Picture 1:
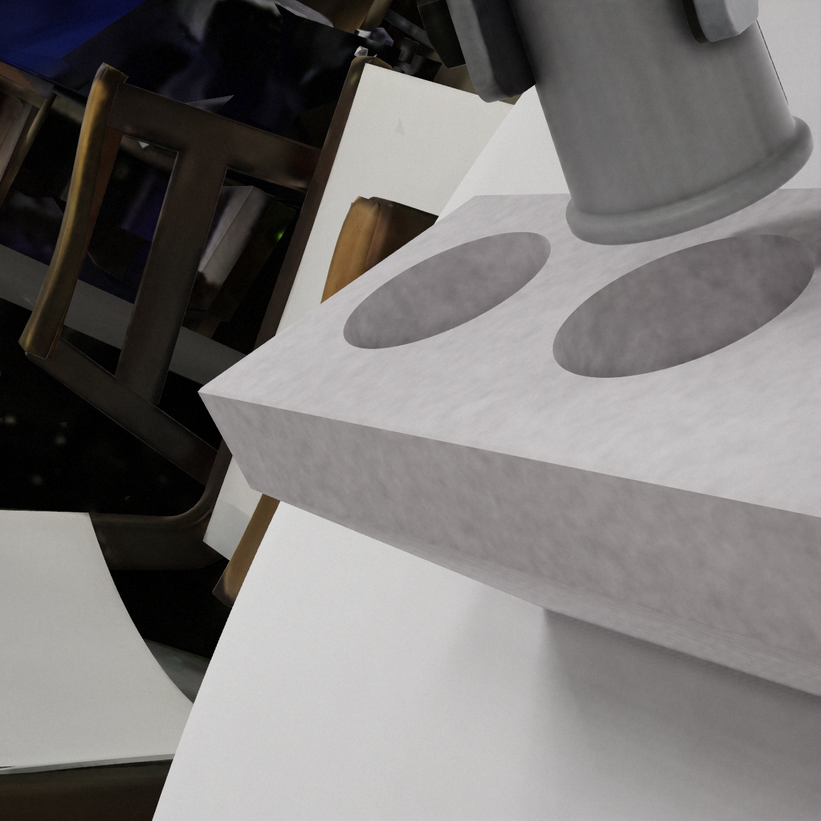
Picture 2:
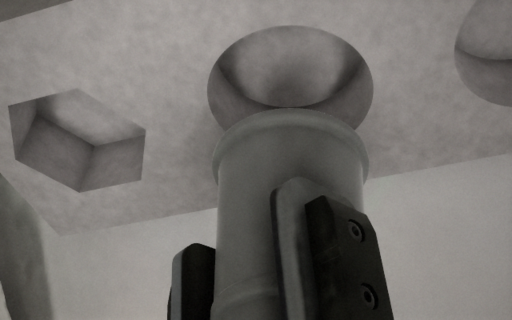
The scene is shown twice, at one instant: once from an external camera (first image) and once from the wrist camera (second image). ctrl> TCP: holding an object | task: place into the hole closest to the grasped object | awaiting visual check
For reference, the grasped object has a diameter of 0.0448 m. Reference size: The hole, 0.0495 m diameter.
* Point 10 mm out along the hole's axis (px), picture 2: (289, 119)

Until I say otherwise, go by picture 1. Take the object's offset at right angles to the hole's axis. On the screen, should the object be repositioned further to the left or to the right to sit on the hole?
It should be repositioned further to the left.

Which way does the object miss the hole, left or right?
right
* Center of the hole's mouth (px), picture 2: (289, 96)
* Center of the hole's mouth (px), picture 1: (680, 302)
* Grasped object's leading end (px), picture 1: (691, 188)
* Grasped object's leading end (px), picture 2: (290, 163)

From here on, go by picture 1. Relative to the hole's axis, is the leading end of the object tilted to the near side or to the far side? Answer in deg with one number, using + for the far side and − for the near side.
0.0
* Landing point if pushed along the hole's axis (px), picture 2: (289, 121)
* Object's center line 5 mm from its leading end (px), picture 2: (290, 176)
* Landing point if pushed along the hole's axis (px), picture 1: (724, 276)
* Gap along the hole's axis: 18.0 mm
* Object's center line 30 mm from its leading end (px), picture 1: (634, 31)
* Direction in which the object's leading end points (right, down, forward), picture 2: [0.04, -0.72, 0.69]

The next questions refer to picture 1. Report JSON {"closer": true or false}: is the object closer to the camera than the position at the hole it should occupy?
{"closer": false}

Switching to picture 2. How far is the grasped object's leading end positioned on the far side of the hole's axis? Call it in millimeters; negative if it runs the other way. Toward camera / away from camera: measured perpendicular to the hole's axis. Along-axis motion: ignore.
9.9

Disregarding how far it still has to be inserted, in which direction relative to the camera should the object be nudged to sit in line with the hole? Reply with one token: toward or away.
toward
